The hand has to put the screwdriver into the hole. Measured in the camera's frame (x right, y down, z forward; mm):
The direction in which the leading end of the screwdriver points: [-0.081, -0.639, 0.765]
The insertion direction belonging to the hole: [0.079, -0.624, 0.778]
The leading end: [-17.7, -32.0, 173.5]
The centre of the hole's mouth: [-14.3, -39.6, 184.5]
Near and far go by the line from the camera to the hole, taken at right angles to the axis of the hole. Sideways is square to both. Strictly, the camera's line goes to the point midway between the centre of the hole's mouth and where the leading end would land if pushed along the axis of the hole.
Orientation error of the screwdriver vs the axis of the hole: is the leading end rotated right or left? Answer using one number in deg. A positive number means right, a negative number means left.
-9
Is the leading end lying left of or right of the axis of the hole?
left
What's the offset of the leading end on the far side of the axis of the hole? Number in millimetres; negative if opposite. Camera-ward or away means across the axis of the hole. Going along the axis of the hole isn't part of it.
-0.2
